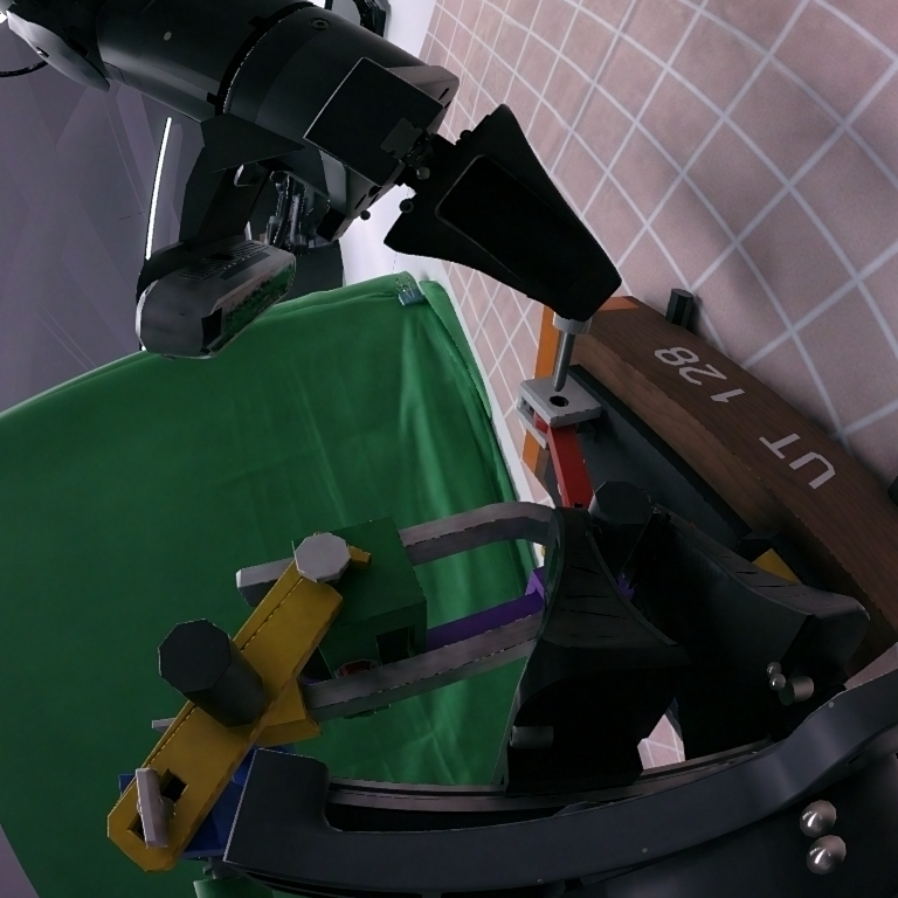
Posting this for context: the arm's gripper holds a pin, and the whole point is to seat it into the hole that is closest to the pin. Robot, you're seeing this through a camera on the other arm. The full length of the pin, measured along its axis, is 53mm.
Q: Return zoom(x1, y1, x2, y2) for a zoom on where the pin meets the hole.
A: zoom(490, 310, 630, 450)
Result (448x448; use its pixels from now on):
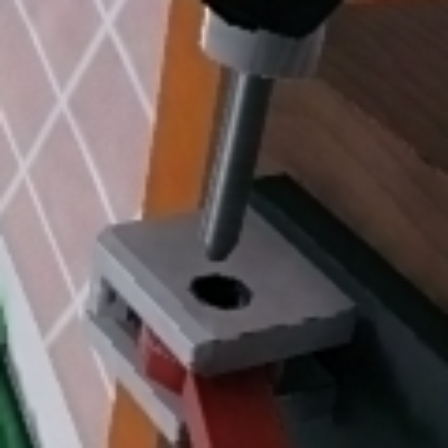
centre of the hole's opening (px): (220, 292)
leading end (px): (214, 258)
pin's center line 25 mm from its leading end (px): (255, 69)
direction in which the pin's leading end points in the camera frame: [-0.10, 0.84, 0.54]
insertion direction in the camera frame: [-0.02, 0.76, 0.65]
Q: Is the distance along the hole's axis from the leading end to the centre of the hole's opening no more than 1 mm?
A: no
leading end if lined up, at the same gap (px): (228, 254)
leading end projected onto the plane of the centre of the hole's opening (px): (207, 296)
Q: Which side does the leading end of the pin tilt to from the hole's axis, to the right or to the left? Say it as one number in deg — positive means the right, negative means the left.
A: -2
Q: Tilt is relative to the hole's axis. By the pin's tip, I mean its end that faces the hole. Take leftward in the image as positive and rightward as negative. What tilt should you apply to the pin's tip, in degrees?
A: -2°
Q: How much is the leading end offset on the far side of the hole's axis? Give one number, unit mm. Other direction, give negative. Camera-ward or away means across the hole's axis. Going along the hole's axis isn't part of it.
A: -2
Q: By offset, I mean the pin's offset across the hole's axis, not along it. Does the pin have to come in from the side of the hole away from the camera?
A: No
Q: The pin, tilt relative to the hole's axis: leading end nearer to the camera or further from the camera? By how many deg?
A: nearer, 8°
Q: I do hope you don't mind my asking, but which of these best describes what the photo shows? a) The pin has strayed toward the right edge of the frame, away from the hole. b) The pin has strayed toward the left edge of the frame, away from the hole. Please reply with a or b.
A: b
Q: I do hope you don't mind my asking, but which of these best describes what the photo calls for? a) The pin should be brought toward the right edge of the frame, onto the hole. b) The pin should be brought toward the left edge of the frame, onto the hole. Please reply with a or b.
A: a
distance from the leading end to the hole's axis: 2 mm
